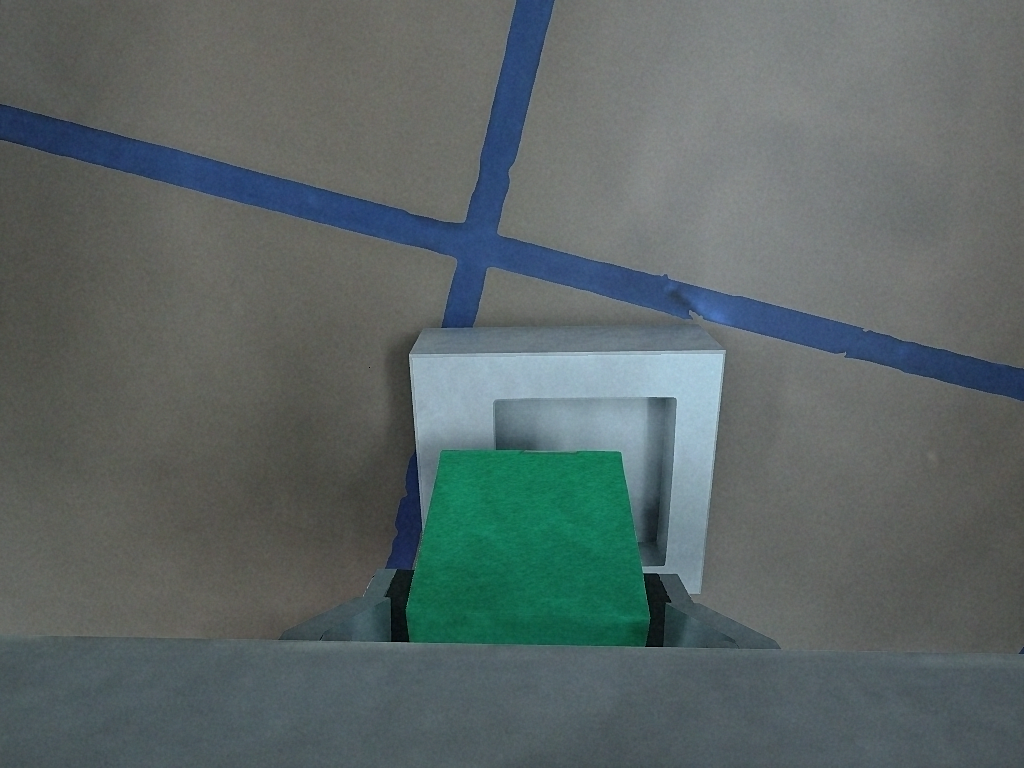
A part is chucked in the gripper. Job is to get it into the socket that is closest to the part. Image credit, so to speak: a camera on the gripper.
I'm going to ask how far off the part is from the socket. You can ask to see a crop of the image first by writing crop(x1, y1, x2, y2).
crop(380, 260, 830, 710)
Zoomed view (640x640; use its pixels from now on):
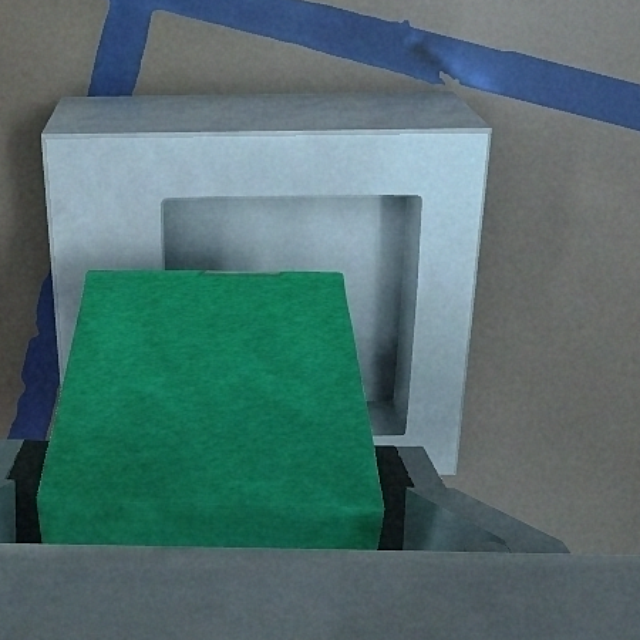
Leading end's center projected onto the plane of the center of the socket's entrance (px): (212, 340)

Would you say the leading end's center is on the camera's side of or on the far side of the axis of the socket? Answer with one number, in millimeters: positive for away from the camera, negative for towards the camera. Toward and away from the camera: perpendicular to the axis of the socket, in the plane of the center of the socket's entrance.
2.4

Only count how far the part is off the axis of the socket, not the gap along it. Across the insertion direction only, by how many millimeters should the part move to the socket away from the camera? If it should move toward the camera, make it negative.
-2.4 mm

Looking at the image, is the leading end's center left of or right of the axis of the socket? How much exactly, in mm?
Left, 16.0 mm

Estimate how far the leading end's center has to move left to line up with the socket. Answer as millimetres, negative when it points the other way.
-16.0
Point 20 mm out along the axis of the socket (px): (298, 376)

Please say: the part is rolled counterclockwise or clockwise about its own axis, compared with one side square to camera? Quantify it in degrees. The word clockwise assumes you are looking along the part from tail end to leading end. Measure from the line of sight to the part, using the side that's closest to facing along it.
Clockwise, 2°

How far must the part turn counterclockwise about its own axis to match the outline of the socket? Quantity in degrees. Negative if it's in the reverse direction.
1

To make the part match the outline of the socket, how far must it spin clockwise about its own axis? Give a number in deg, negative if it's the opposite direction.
-1
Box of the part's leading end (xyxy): [84, 269, 346, 468]
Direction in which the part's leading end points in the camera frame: [0.01, -0.52, 0.85]

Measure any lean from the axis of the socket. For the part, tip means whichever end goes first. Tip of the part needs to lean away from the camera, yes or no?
Yes

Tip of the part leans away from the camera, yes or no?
No
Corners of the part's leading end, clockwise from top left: (84, 269), (346, 271), (323, 468), (99, 466)
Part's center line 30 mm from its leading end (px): (216, 506)
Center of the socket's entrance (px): (288, 322)

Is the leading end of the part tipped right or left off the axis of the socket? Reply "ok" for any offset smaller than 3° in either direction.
ok
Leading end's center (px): (213, 376)
